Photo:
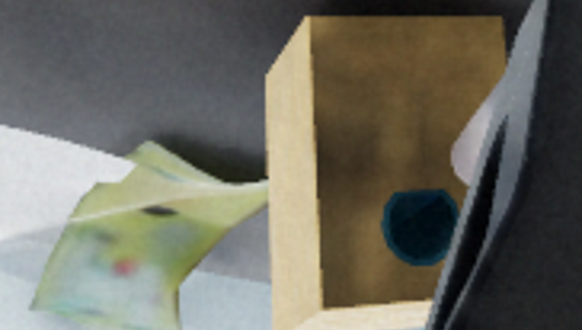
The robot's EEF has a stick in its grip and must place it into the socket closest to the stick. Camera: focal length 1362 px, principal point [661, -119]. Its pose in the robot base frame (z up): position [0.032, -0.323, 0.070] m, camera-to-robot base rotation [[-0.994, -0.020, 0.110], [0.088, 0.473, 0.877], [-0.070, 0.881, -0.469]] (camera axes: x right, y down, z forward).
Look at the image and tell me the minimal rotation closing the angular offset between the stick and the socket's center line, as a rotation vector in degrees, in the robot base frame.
[-2, 1, -5]
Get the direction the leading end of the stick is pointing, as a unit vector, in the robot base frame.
[0.42, 0.91, 0.04]
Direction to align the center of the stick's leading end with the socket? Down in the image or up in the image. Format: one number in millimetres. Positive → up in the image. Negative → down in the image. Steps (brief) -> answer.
Leading end at [482, 157], socket at [422, 223]
Gap along the axis ≈ 13.8 mm
Pushed straight in, it lands at [448, 182]
Its miss has a component of 43.4 px up in the image
Scale that way ≈ 7.9 px/mm
Offset = 43.4 / 7.9 = 5.5 mm
So: -5.5
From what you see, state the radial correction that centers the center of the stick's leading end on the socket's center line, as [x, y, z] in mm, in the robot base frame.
[2.3, -1.3, 5.7]
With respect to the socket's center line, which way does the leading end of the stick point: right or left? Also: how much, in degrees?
Can't tell exactly from this view: probably between 0° and 36° right. I'd look again from closer, or from another side.
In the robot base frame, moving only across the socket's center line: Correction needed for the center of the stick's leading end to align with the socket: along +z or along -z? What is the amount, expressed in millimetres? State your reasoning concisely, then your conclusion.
Move right ≈ -3.0 mm, along [-0.86, 0.50, -0.08]
Move down in the image ≈ 5.5 mm, along [-0.07, 0.04, 1.00]
z: -3.0 × -0.08 + 5.5 × 1.0 = 5.7 mm
So: +z, 5.7 mm
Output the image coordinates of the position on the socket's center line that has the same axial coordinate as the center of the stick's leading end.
[455, 200]
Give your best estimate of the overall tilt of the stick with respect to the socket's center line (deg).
6°
